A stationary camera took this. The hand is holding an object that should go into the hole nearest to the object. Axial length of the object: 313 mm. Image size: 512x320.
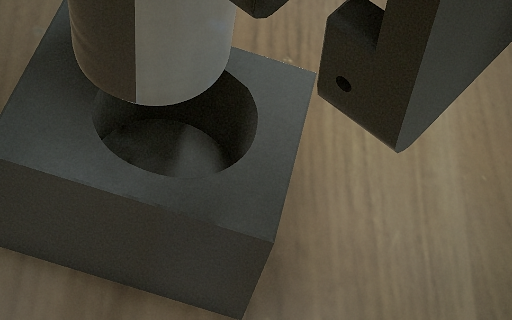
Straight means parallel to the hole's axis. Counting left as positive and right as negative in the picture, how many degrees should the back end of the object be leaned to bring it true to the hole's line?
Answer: -4.5°
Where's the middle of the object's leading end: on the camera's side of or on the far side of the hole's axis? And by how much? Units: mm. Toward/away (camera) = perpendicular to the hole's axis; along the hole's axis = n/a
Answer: 19 mm to the far side
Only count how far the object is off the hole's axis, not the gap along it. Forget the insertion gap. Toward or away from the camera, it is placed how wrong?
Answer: Too far away from the camera
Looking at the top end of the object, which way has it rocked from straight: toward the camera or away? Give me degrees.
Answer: Toward the camera, 10.8°
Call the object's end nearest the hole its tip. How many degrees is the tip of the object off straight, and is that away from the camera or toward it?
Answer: 10.8°, away from the camera
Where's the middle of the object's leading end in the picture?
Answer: x=152, y=42
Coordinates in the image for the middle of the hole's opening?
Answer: x=177, y=111
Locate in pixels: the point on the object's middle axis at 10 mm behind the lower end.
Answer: x=153, y=22
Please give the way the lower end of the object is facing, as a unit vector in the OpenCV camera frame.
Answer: [-0.11, 0.45, 0.89]
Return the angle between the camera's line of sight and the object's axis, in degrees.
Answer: 34.3
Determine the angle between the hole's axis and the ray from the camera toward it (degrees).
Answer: 40.7
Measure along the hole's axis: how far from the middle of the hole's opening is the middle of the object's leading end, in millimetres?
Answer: 7 mm
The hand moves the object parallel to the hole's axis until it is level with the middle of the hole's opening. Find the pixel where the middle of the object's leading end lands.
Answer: x=149, y=58
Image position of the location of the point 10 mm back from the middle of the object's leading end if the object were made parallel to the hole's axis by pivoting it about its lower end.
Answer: x=156, y=18
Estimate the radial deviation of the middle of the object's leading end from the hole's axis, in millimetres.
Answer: 22
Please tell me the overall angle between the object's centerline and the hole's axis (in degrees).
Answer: 11.7
